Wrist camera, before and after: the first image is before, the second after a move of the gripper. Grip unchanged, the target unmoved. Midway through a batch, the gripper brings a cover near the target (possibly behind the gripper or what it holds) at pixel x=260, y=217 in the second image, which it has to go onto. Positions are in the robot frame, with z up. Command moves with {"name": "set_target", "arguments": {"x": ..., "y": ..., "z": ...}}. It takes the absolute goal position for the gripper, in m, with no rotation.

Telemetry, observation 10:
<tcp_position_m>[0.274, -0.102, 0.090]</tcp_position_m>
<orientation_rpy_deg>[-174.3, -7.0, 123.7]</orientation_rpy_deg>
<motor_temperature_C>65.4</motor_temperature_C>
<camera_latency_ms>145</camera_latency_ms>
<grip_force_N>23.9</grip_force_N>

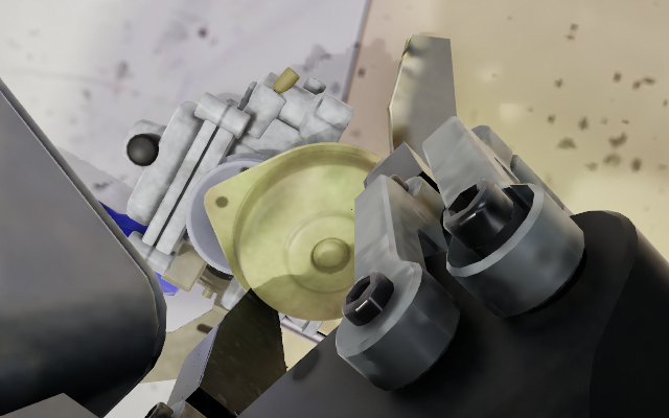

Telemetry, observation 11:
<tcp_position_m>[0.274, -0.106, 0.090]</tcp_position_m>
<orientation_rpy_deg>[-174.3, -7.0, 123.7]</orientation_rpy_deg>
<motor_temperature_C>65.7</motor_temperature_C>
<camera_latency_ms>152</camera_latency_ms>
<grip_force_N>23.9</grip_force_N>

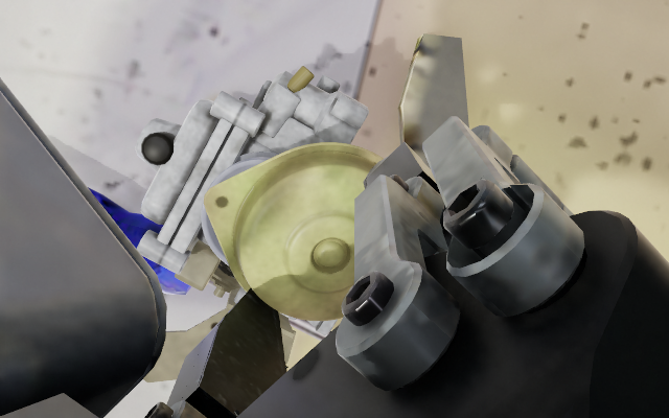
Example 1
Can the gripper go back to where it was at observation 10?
{"name": "set_target", "arguments": {"x": 0.274, "y": -0.102, "z": 0.090}}
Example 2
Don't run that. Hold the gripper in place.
{"name": "set_target", "arguments": {"x": 0.274, "y": -0.106, "z": 0.090}}
